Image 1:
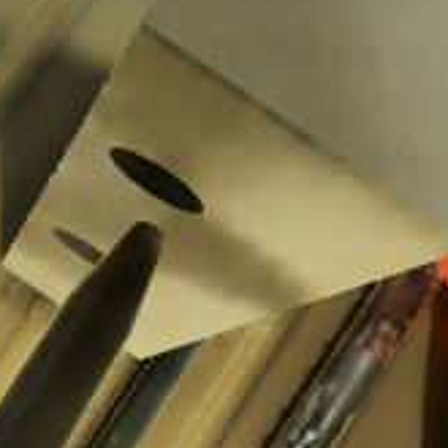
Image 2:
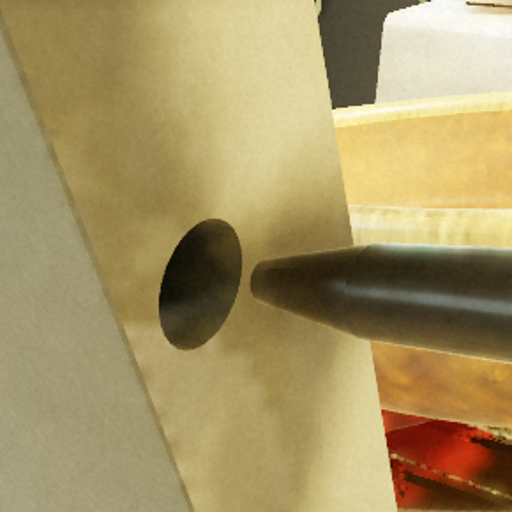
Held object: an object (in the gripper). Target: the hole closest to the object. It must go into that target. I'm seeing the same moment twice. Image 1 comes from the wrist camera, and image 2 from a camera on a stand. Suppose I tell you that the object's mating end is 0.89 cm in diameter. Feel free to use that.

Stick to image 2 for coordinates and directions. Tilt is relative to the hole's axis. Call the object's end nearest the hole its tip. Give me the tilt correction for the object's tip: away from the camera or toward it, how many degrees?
Toward the camera, 7°

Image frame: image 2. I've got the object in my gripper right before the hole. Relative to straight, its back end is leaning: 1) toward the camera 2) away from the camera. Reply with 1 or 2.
1

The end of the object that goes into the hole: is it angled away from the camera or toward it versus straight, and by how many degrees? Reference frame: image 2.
Away from the camera, 7°

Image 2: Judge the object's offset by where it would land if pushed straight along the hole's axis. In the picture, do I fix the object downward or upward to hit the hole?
Fix it downward in the picture.

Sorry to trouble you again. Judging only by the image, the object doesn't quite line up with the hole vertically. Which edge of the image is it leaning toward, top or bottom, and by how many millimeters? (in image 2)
Top, 2 mm

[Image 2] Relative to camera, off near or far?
Far

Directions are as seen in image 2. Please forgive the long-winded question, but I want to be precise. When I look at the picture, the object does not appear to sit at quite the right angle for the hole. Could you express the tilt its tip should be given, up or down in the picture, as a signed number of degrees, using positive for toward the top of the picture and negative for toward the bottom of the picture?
+7°

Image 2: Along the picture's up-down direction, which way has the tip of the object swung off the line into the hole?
Downward

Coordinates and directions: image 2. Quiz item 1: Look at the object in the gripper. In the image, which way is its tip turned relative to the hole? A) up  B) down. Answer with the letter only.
B
